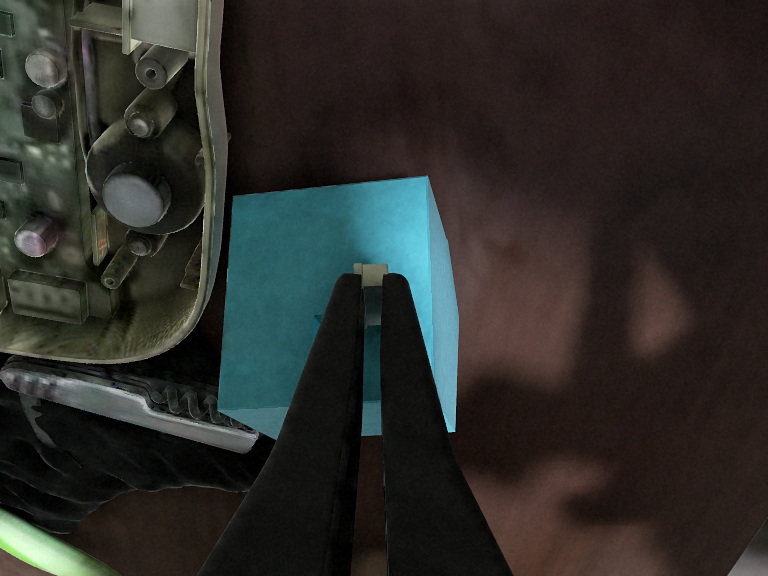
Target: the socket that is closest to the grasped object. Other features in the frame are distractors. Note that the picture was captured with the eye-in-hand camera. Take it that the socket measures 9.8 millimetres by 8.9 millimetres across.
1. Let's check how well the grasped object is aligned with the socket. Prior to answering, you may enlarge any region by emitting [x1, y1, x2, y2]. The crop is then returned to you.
[230, 160, 490, 420]
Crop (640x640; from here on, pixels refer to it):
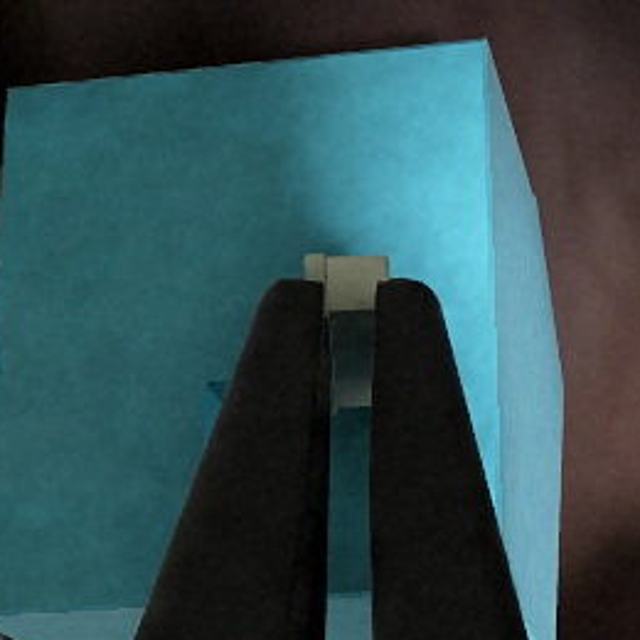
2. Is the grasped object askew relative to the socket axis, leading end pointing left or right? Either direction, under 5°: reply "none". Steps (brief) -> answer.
Leading end at (354, 385)
10 mm back along its center line: (351, 331)
If it were straight, that would be at (320, 335)
The difference has a component of 30.0 px right
At about 15.67 px/mm, that's 30.0 / 15.67 = 1.9 mm
Its tail end leans asin(1.9 / 10) = 11° that way, so its leading end points left
Answer: Left
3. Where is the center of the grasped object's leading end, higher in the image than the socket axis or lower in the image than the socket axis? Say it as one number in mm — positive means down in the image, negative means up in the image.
+1.3
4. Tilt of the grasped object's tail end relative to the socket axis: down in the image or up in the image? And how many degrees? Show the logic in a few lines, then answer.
Leading end at (354, 385)
10 mm back along its center line: (351, 331)
If it were straight, that would be at (320, 335)
The difference has a component of 2.6 px up in the image
At about 15.02 px/mm, that's 2.6 / 15.02 = 0.2 mm
Its tail end leans asin(0.2 / 10) = 1° that way, so its leading end points down in the image
Answer: 1° up
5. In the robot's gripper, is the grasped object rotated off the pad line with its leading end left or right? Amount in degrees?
0°
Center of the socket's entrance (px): (266, 433)
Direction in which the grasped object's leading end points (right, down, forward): [0.00, 0.37, 0.93]
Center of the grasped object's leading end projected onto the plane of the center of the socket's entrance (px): (392, 443)
